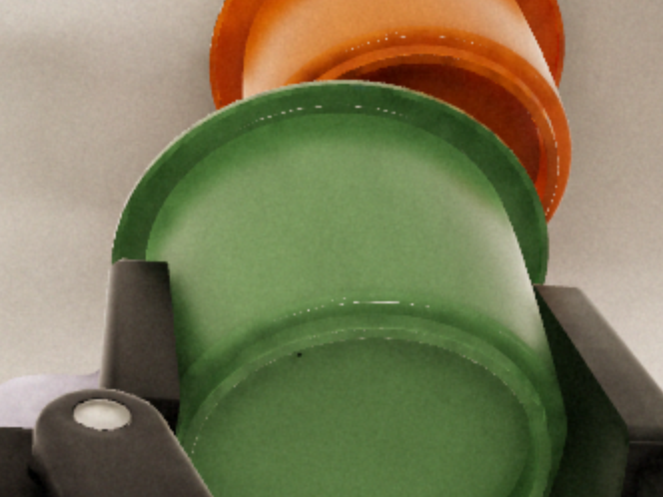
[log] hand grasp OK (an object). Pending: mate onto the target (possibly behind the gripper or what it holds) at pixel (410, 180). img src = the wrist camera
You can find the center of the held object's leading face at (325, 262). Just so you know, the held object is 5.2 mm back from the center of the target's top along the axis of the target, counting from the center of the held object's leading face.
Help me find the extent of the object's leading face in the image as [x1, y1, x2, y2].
[111, 75, 543, 422]
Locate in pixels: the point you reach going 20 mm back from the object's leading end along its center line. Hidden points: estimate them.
(344, 365)
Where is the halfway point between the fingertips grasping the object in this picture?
(333, 339)
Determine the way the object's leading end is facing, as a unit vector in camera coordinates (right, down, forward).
[0.03, -0.52, 0.85]
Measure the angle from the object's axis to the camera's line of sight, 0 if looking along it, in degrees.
37
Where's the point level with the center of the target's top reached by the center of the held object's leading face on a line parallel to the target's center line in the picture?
(322, 238)
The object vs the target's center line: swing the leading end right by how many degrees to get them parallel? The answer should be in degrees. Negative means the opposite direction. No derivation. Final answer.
+2
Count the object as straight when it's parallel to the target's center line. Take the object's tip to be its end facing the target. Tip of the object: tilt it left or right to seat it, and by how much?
Right by 2°
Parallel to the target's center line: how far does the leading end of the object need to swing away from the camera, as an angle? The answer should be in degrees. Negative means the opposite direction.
+1
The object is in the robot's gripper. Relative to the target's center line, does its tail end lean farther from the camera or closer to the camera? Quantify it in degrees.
1 degree farther
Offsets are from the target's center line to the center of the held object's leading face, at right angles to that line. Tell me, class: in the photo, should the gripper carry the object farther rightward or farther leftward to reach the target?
It should carry it farther rightward.
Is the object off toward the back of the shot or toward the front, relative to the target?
Toward the back
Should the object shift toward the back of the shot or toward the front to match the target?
Toward the front
